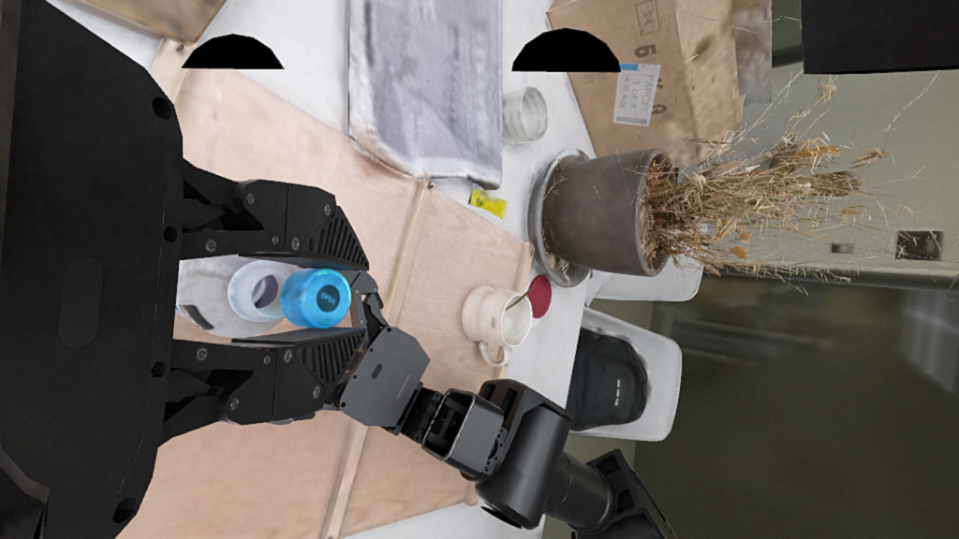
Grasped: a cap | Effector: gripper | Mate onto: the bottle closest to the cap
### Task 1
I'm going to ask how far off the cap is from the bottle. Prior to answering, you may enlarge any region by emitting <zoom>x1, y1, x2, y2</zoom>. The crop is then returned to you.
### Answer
<zoom>180, 190, 360, 370</zoom>
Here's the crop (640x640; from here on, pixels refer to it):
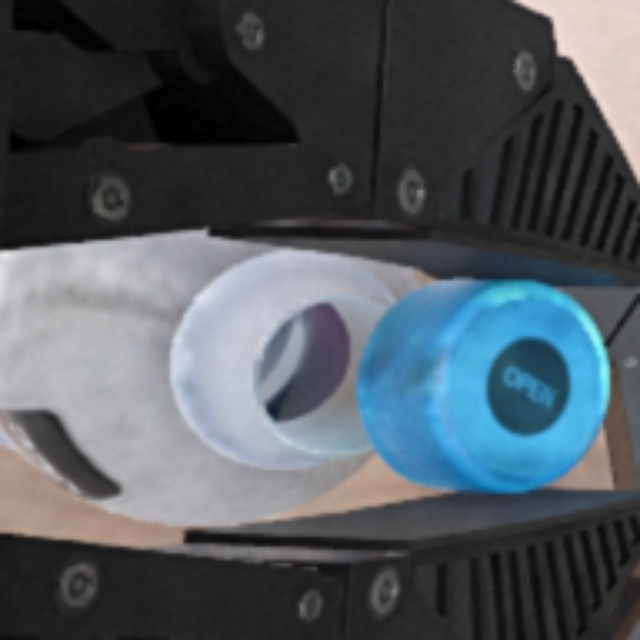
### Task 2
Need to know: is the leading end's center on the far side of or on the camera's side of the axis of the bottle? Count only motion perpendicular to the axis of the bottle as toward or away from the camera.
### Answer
Far side
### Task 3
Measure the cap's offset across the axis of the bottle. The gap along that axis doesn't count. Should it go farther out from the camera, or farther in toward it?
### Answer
Farther in toward the camera, 12.7 mm.
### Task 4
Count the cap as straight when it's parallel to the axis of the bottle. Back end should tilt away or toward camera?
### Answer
toward
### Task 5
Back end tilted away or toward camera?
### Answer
away
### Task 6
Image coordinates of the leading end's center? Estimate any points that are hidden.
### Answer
(454, 383)
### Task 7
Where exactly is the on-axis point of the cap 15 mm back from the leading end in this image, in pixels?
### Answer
(520, 386)
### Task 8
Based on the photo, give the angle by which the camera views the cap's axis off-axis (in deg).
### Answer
35°
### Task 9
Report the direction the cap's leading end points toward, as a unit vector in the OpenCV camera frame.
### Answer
[-0.86, 0.01, 0.52]
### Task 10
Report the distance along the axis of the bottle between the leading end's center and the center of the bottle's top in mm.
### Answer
7.6 mm
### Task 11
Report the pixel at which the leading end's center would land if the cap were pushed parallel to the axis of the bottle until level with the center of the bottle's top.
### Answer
(431, 376)
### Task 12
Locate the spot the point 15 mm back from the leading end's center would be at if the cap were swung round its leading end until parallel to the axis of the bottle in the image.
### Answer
(504, 397)
